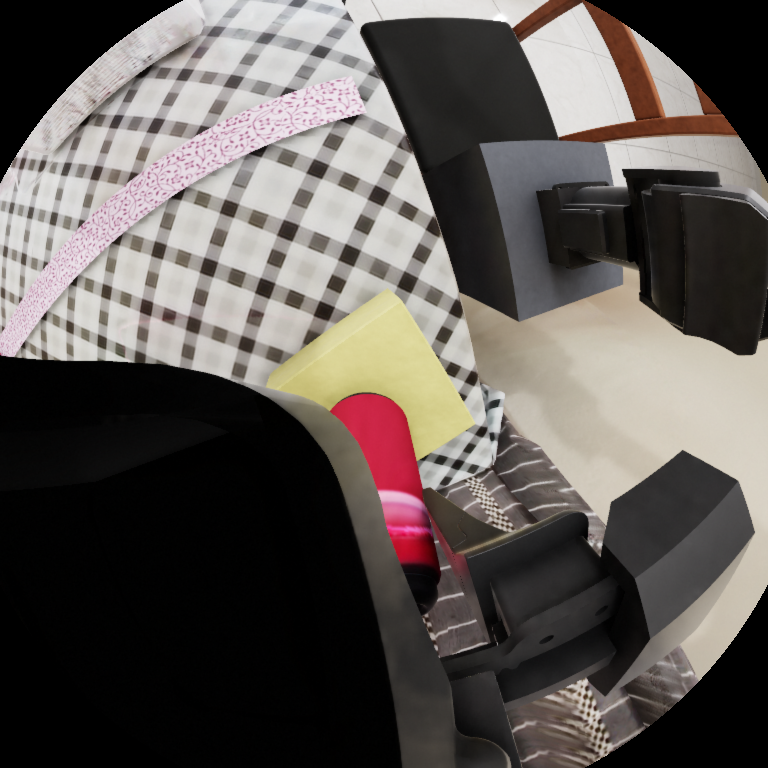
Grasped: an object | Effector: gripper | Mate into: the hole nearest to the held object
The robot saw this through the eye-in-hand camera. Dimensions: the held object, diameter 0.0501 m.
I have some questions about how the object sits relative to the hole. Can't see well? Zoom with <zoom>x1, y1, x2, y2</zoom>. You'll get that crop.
<zoom>310, 340, 460, 490</zoom>
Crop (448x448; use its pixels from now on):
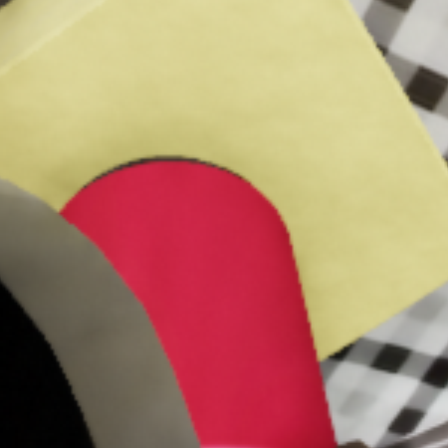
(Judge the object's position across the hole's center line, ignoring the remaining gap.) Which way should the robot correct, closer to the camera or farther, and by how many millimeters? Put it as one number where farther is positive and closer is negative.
+8 mm
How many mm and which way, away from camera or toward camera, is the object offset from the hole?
8 mm toward the camera.
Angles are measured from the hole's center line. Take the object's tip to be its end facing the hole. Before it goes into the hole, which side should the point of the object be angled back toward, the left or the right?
It should be angled back toward the left.
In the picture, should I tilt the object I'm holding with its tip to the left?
Yes
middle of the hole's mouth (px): [164, 260]
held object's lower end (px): [163, 248]
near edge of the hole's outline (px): [143, 159]
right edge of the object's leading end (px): [271, 228]
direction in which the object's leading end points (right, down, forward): [-0.12, -0.47, 0.87]
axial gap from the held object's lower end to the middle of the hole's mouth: 7 mm
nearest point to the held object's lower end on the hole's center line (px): [168, 279]
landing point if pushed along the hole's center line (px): [159, 230]
